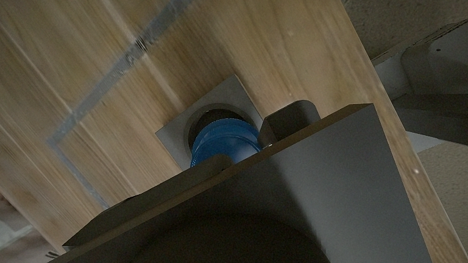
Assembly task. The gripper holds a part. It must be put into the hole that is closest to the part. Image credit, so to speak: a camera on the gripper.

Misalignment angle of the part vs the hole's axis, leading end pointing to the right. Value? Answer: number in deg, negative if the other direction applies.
-11

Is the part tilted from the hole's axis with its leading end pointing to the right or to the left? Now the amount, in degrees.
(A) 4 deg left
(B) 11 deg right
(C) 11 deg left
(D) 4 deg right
C

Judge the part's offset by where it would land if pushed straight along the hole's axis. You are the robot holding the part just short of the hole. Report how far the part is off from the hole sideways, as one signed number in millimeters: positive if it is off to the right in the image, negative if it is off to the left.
+13.4 mm

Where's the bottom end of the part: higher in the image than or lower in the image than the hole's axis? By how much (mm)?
lower, 8.8 mm

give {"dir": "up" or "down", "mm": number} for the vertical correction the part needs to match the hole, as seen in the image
{"dir": "up", "mm": 8.8}

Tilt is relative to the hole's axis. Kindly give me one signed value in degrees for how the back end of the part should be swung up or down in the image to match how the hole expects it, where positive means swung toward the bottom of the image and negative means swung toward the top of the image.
+6°

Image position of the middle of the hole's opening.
[220, 143]

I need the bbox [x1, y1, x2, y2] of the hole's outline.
[188, 108, 255, 174]

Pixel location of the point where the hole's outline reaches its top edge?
[219, 108]

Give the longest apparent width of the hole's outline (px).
69 px

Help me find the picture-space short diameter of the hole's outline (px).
63 px

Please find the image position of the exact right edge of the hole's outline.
[255, 145]

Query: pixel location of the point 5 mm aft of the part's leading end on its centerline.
[229, 156]

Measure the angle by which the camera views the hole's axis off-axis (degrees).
24 deg

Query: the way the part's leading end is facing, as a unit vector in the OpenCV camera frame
[-0.02, -0.14, 0.99]

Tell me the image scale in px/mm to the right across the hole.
0.8

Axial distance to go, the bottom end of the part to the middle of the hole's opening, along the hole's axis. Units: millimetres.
Hard to tell at this size: about 8 to 26 mm. A closer look would settle it.

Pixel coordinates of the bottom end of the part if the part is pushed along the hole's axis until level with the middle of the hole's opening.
[231, 151]

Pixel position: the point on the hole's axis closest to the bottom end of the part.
[217, 146]
